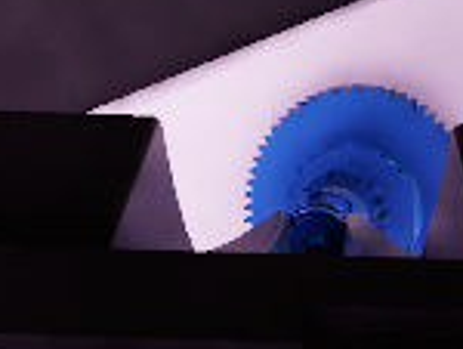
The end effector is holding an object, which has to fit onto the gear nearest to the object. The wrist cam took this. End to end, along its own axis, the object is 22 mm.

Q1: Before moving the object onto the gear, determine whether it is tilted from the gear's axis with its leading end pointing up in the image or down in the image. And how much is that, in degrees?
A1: Down, 4°

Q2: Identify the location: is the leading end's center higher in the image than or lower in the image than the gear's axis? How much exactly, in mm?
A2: Lower, 0.5 mm

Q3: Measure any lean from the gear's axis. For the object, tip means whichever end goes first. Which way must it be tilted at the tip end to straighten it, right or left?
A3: right

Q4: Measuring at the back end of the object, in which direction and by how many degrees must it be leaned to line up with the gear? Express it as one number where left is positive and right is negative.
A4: +13°
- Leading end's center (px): [318, 237]
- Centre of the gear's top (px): [326, 229]
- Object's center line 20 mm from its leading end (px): [316, 249]
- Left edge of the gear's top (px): [292, 227]
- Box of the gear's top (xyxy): [293, 192, 360, 266]
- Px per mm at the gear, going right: 4.4
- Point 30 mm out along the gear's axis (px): [288, 256]
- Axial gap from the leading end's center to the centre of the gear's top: 7.2 mm
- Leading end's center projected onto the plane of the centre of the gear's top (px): [326, 231]
